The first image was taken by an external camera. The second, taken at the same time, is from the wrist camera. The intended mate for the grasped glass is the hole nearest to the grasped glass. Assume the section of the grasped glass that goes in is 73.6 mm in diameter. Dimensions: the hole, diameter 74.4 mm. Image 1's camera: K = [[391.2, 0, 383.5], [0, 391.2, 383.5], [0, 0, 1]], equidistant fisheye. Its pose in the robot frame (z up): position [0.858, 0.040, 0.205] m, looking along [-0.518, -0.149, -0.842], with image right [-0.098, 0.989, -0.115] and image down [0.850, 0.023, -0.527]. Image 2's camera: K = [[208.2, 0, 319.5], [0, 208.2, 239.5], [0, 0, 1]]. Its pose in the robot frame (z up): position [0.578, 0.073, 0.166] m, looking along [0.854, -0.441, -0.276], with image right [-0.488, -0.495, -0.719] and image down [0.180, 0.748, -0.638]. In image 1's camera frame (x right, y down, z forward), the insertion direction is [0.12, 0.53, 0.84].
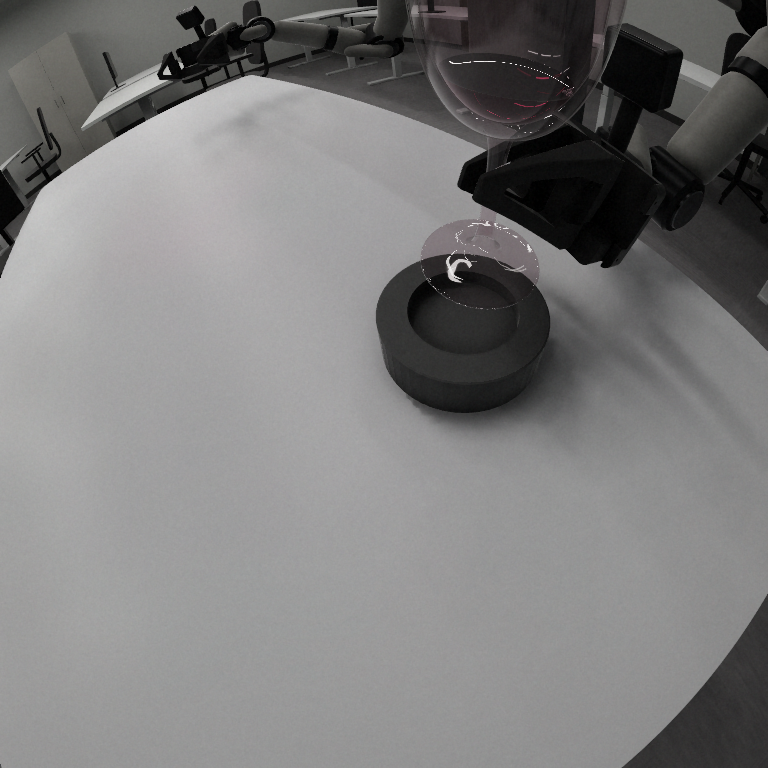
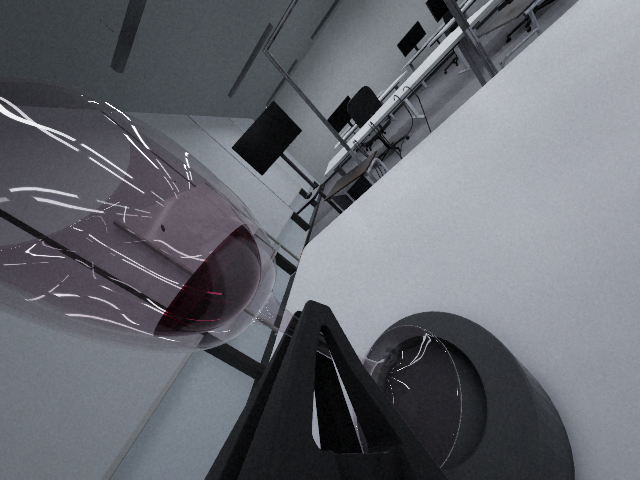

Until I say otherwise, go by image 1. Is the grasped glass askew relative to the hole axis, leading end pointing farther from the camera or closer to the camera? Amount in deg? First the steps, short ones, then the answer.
If it were straight, the grasped glass would be seen about 50° from end-on
It's seen about 44° from end-on
Its tail end leans 50 - 44 = 6° closer to the camera, so its leading end points farther from the camera
Final answer: Farther, 6 degrees
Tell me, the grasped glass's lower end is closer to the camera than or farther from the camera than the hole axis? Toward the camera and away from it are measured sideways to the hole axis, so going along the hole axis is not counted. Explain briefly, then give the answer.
Image 1: leading end at (480, 262), hole at (463, 308)
Image 2: leading end at (398, 388), hole at (421, 389)
Let g be the gap along the axis, d the offset away from image 1's camera, and s the offset to the right in image 1
s ≈ 8.3 mm
In image 1 it looks 29.3 mm out along the axis: 0.68 g + 0.73 d - 0.02 s = 29.3
In image 2 it looks 9.7 mm out along the axis: 0.57 g - 0.82 d - 0.08 s = 9.7
Solving: g = 32.6 mm, d = 10.0 mm
Final answer: Farther
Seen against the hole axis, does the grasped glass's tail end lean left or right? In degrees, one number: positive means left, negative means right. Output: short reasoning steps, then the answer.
Leading end at (480, 262)
50 mm back along its center line: (490, 198)
If it were straight, that would be at (484, 192)
The difference has a component of 6.0 px right
At about 1.91 px/mm, that's 6.0 / 1.91 = 3.1 mm
Its tail end leans asin(3.1 / 50) = 4° that way, so its leading end points left
Final answer: -4
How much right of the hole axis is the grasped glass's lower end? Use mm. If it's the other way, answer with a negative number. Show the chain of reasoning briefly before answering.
Leading end at (480, 262), hole at (463, 308)
Gap along the axis ≈ 32.4 mm
Pushed straight in, it lands at (476, 299)
Its miss has a component of 12.5 px right
Scale that way ≈ 1.5 px/mm
Offset = 12.5 / 1.5 = 8.3 mm
Final answer: 8.3
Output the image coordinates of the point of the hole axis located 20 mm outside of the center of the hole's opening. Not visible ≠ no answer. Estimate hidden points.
(464, 286)
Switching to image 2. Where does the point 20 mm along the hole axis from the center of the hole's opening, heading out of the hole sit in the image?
(403, 375)
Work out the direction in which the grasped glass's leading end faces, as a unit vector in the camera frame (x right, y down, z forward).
[0.80, 0.57, 0.20]
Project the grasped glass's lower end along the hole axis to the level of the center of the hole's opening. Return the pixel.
(430, 412)
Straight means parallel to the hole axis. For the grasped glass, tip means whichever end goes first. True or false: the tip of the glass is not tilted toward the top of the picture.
False
